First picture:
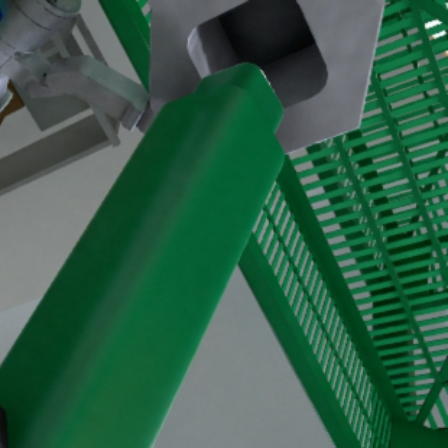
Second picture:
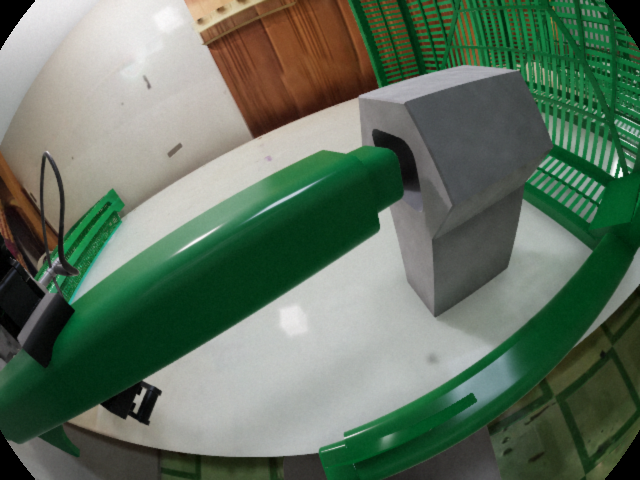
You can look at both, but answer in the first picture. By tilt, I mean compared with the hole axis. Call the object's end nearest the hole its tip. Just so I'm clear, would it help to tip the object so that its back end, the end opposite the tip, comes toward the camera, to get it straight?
Yes

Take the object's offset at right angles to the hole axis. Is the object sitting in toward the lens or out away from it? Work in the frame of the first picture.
out

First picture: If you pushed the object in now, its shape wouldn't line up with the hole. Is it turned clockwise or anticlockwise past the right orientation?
It's turned anticlockwise past it.

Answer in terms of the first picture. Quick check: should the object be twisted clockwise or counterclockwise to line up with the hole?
clockwise

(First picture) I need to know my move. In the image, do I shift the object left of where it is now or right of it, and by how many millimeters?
Right of it, 0.9 mm

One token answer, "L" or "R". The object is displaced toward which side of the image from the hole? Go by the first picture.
L

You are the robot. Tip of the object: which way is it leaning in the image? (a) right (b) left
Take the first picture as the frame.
a

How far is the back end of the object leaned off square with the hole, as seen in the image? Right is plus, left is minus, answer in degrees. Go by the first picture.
-8°

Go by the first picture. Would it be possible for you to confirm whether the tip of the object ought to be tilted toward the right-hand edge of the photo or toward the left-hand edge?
It ought to be tilted toward the left-hand edge.
